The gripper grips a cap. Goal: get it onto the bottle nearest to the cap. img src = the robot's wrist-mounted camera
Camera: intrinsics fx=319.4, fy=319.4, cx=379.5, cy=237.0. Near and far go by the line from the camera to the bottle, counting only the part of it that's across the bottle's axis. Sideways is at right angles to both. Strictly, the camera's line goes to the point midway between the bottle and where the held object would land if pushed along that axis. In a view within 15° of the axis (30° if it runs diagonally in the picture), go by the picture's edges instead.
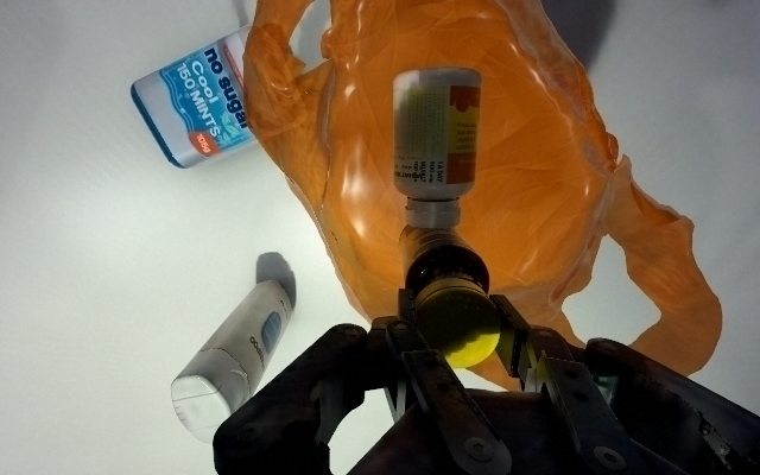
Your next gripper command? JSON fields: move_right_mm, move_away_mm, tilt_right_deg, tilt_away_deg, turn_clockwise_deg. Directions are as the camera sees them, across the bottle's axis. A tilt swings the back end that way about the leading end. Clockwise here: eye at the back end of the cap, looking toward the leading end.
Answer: {"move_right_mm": 4.4, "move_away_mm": 2.0, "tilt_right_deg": 0, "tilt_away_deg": 3, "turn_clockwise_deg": 0}
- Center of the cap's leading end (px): (451, 315)
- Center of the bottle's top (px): (456, 306)
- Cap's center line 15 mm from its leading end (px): (457, 332)
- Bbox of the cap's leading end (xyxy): [410, 278, 492, 351]
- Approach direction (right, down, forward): [0.01, -0.30, 0.95]
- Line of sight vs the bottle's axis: 32°
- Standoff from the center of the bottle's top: 9 mm
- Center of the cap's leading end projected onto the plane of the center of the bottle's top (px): (447, 306)
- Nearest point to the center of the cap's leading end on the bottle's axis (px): (461, 316)
